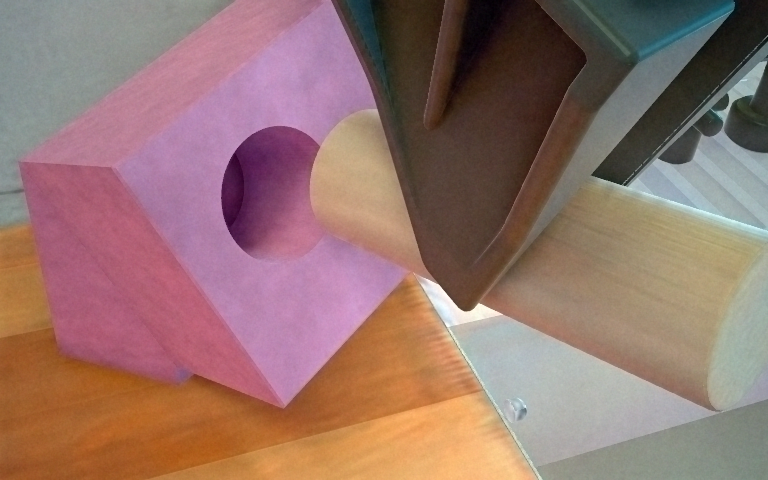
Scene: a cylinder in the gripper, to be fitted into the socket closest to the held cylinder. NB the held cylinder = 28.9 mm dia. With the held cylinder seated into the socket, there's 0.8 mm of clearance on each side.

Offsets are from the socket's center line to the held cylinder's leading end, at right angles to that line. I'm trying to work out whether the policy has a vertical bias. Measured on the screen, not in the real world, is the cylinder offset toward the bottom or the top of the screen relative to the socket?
Top
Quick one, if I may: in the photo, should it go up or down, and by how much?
Down, 6 mm
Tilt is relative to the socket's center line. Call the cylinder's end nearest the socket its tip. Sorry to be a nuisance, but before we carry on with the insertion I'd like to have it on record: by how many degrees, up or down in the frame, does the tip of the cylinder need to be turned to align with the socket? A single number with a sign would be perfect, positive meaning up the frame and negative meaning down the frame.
-13°
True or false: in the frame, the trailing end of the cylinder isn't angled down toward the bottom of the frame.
False
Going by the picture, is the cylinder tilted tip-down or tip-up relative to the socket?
tip-up
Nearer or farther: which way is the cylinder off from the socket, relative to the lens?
Farther
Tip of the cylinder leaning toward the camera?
Yes
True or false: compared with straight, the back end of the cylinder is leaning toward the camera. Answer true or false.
false
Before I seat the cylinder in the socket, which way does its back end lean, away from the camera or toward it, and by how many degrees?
Away from the camera, by 6 degrees.
